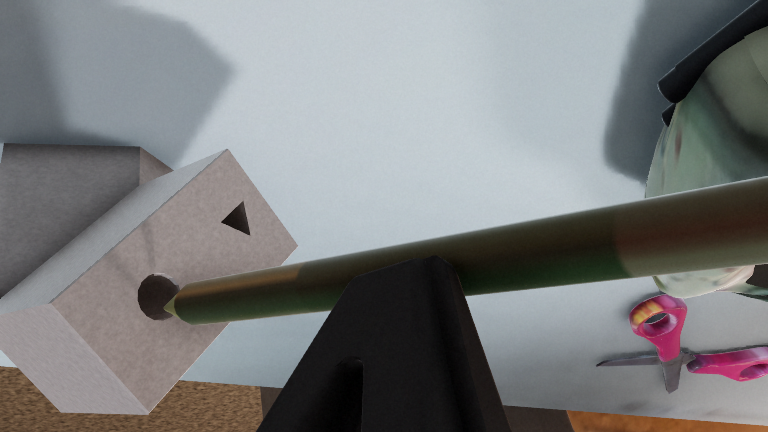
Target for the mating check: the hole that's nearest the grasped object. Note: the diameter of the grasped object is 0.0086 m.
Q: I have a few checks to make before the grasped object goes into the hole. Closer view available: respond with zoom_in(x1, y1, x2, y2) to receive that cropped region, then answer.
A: zoom_in(110, 250, 270, 410)
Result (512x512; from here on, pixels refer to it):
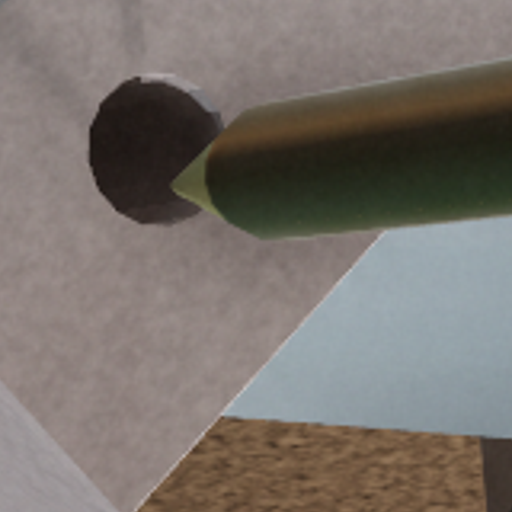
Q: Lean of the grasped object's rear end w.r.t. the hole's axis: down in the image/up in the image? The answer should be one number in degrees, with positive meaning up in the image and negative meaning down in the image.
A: -1
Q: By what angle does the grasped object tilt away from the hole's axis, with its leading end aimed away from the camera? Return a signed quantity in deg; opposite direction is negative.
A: -1
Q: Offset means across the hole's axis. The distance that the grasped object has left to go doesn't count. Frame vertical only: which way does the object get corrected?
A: Toward the top
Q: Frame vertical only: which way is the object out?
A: Toward the bottom
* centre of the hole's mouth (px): (159, 149)
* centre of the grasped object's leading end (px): (176, 185)
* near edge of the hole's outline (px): (88, 161)
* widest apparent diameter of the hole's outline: 153 px
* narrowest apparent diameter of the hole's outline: 139 px
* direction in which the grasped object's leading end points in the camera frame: [-0.72, 0.16, 0.68]
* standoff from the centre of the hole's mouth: 2.5 mm
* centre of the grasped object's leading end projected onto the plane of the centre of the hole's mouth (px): (157, 189)
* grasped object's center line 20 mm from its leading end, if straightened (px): (344, 156)
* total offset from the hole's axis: 2.7 mm
